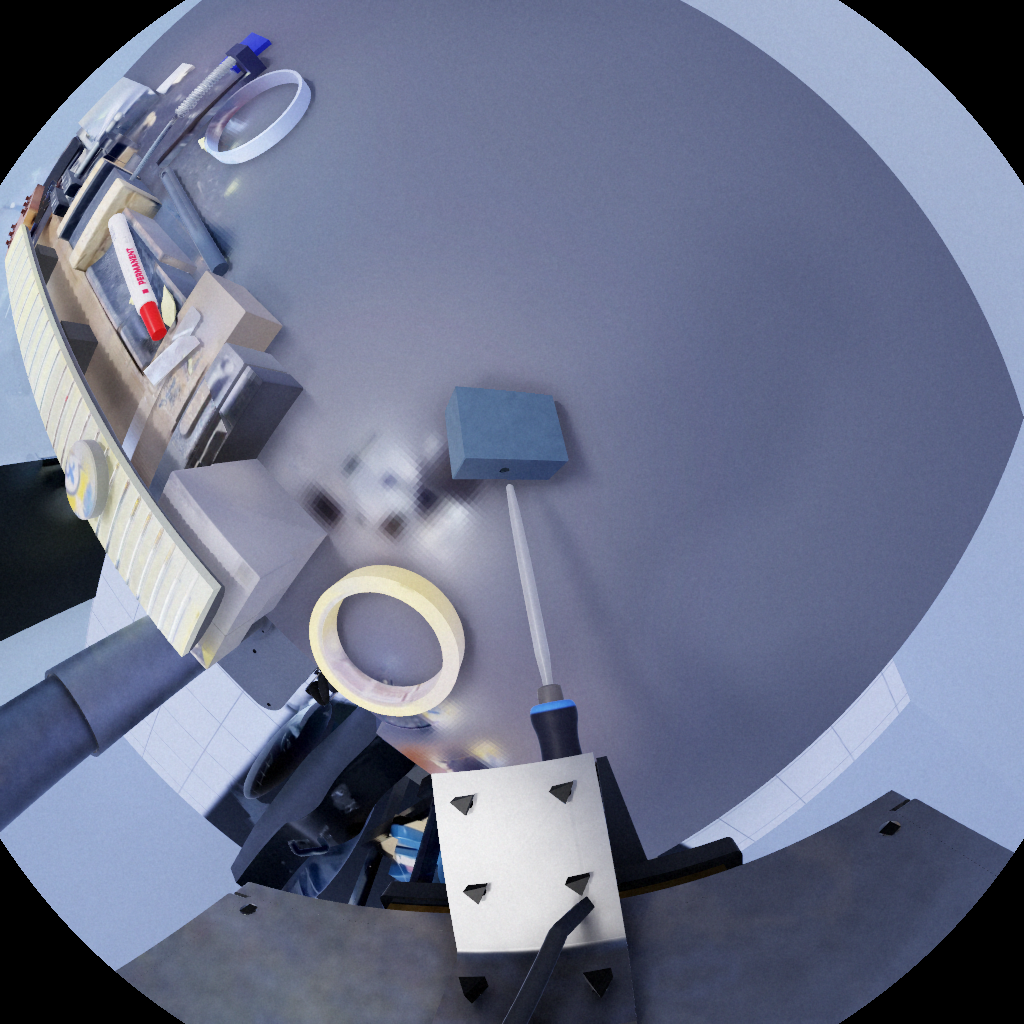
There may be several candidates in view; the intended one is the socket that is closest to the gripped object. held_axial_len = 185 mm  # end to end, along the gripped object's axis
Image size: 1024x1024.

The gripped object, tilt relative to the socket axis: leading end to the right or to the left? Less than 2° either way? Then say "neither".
neither

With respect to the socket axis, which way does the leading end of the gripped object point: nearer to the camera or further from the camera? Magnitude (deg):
further, 10°

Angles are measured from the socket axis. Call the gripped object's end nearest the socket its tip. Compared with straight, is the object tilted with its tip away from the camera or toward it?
It's tilted with its tip away from the camera.

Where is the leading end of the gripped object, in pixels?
(509,486)

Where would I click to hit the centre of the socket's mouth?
(505,470)

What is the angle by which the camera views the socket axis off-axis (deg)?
66°

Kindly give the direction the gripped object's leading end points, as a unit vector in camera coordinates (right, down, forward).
[-0.17, -0.86, 0.48]

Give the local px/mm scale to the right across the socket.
2.1

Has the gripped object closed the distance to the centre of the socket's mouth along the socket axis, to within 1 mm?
no

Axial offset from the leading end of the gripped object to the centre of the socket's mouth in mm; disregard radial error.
8.8 mm

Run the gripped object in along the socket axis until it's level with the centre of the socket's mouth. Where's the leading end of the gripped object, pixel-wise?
(506,469)

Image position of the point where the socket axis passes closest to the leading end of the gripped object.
(508,486)
